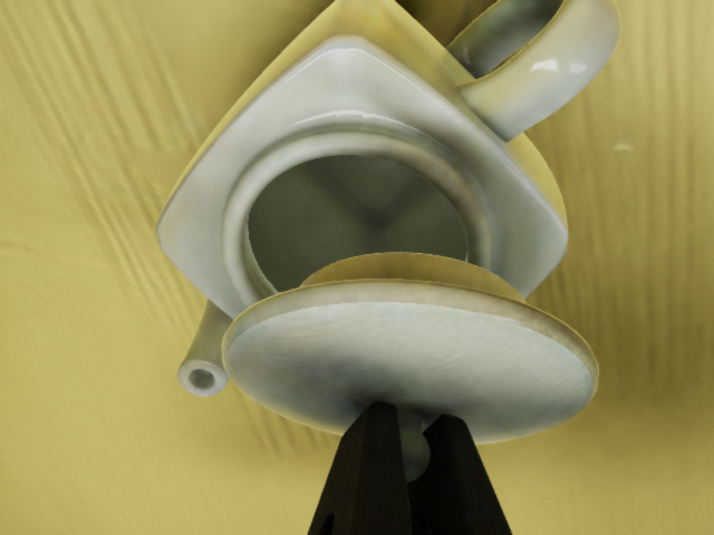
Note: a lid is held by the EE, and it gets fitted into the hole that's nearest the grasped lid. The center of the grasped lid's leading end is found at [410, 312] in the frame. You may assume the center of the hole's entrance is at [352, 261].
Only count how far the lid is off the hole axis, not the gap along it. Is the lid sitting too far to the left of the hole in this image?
No
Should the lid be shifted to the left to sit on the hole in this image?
Yes
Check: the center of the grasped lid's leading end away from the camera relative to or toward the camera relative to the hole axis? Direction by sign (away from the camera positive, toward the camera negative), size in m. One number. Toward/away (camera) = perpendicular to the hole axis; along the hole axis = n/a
-0.0014
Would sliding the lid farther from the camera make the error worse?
No
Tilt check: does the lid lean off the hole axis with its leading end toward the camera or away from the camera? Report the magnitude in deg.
toward, 25°
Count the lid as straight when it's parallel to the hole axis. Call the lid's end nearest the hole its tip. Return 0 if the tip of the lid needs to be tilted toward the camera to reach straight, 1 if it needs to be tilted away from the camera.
1
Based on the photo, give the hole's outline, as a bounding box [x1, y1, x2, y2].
[237, 155, 469, 350]
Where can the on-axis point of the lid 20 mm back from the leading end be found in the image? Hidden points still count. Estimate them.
[401, 434]
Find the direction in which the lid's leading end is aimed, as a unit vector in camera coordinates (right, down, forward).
[0.10, -0.85, 0.51]
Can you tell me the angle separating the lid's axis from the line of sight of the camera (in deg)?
62°
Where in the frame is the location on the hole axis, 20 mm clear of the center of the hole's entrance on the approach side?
[340, 332]
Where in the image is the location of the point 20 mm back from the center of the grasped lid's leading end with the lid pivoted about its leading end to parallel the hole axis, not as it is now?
[405, 401]
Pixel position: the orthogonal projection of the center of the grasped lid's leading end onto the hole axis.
[344, 311]
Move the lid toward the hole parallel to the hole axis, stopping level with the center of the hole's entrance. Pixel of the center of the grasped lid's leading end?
[412, 261]
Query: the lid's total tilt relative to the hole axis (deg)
25°
